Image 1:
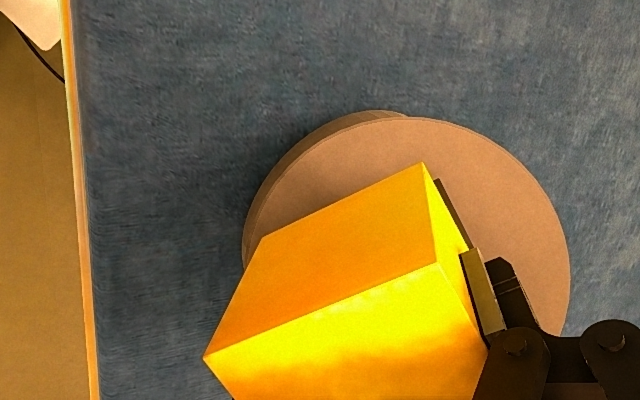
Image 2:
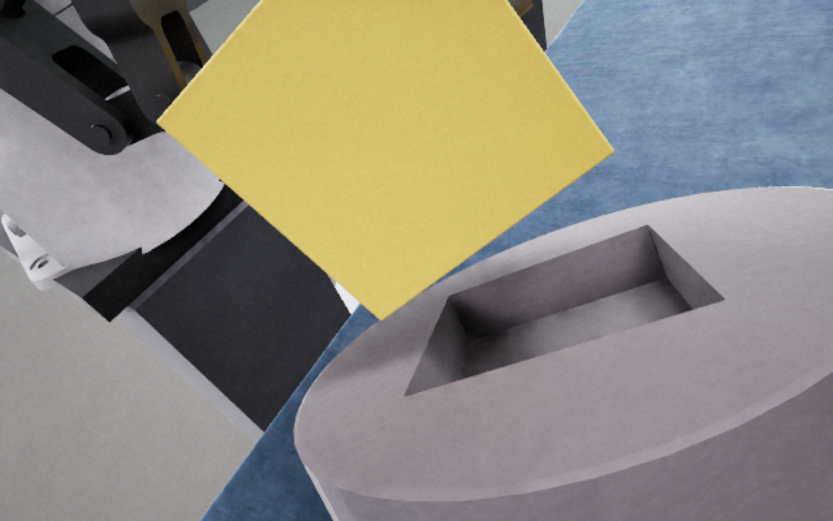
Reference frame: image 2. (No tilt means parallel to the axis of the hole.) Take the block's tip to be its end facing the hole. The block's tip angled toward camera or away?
away
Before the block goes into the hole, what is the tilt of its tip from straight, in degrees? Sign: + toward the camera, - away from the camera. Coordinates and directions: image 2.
-17°
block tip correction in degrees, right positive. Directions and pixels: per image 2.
-17
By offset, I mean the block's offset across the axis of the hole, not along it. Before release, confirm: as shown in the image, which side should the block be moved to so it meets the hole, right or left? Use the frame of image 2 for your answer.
Right
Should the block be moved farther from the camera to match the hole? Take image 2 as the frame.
No
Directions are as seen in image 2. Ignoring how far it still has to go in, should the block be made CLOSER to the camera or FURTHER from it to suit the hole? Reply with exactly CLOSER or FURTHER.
CLOSER
